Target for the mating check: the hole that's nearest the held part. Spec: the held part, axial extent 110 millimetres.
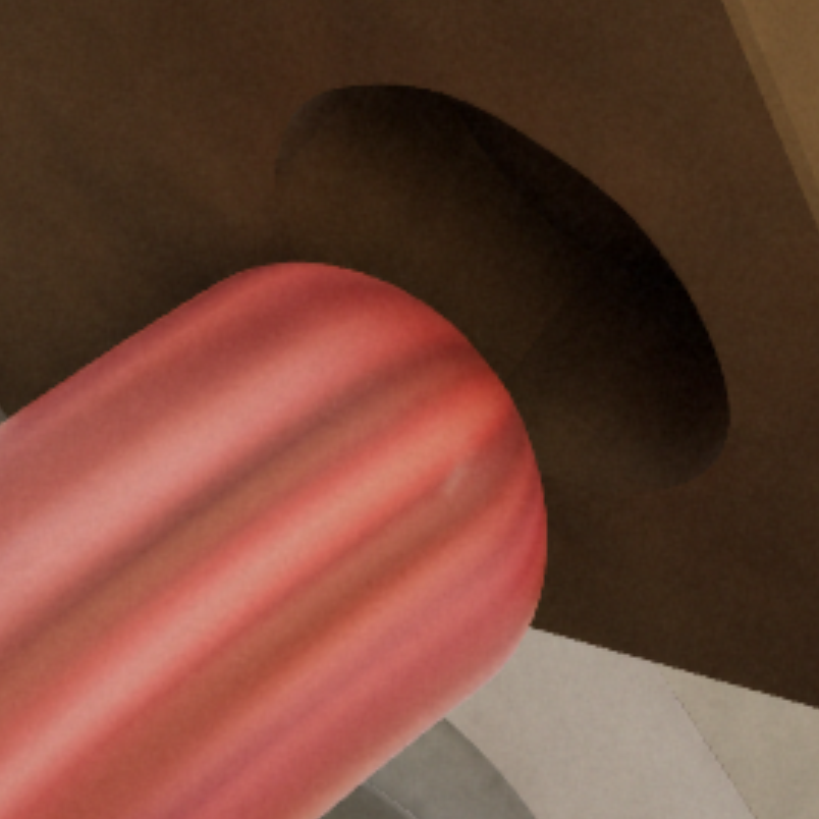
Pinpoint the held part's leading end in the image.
[448, 340]
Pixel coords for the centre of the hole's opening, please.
[487, 296]
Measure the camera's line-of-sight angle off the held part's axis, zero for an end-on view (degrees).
71°
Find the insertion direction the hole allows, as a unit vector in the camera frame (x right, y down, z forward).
[0.60, -0.60, 0.53]
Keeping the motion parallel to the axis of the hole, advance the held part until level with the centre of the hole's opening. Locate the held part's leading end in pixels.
[476, 306]
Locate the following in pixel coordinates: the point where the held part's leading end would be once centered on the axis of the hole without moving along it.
[459, 331]
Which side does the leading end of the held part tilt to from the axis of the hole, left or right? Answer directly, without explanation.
Right
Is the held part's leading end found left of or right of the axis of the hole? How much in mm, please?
0 mm
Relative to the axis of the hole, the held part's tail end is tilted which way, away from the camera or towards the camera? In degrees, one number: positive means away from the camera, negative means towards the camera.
12
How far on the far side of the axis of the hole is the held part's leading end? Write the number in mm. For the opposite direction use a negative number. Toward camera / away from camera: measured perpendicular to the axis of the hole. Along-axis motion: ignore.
2
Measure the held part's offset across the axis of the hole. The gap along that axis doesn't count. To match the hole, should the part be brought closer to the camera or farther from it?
Closer
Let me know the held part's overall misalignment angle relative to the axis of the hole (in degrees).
13°
